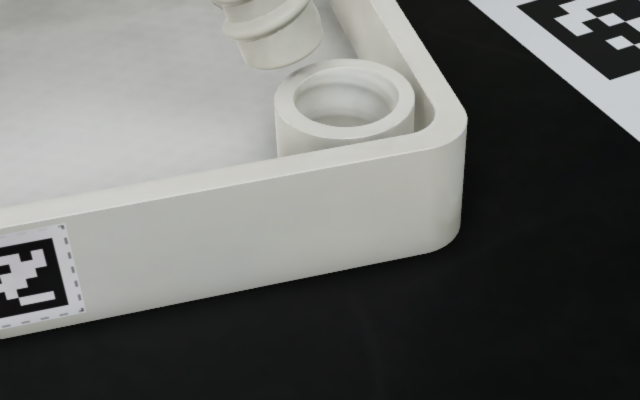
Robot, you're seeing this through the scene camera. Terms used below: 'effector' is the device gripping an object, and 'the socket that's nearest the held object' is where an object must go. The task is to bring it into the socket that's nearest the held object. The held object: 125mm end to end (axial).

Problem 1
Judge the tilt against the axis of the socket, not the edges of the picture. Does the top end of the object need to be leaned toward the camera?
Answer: Yes
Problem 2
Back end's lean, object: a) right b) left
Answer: b
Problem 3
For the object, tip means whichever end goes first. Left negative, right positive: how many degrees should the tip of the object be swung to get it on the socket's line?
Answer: -16°
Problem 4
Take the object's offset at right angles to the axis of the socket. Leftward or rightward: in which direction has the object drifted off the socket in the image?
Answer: Leftward
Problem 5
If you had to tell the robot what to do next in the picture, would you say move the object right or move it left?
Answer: I'd say move it right.
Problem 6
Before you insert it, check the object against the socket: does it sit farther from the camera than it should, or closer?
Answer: Farther
